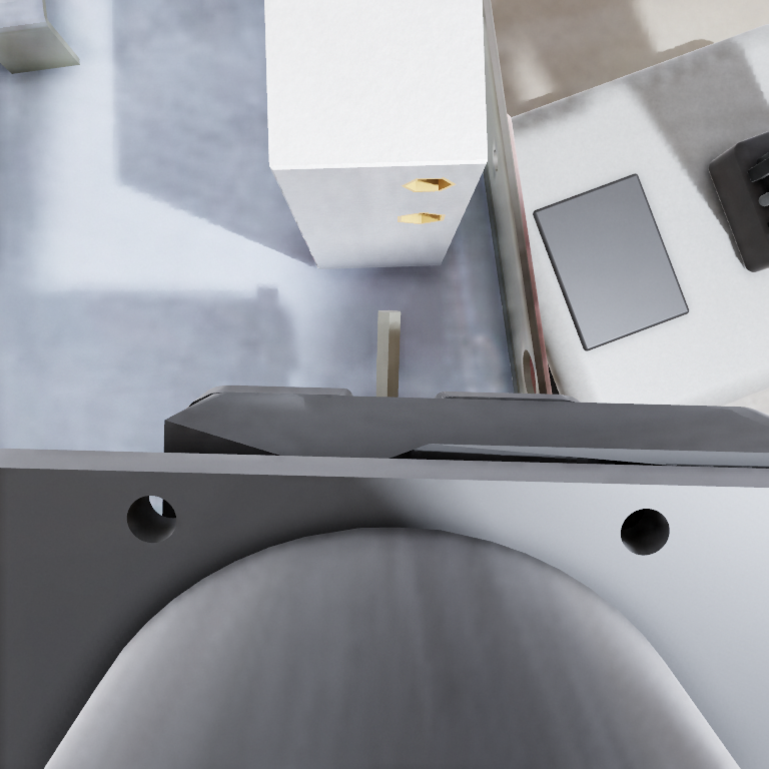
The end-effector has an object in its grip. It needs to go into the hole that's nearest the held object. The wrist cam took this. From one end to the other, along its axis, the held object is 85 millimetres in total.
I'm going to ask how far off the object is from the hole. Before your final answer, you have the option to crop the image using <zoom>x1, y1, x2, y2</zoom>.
<zoom>260, 90, 590, 420</zoom>
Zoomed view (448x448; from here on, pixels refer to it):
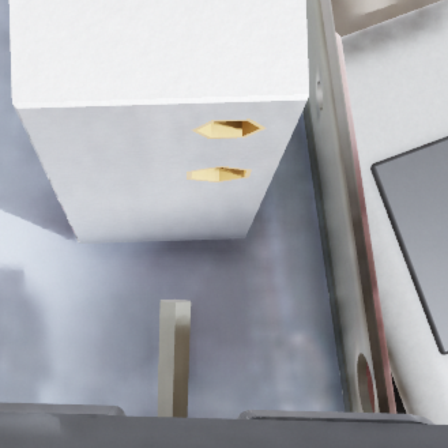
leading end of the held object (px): [175, 300]
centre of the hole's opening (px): [218, 174]
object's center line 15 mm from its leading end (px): [171, 396]
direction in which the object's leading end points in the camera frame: [0.04, -0.98, -0.19]
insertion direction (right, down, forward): [-0.03, -1.00, 0.02]
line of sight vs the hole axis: 76 degrees
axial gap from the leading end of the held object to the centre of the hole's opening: 19.6 mm
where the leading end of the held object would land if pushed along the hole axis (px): [171, 173]

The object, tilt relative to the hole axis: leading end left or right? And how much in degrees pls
right, 5 degrees

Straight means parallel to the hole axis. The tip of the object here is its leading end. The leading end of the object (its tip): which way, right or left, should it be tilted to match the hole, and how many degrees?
Left, 5°

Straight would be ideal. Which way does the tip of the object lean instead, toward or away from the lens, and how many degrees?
Toward the lens, 12°

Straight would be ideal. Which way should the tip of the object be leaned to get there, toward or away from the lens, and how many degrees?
Away from the lens, 12°
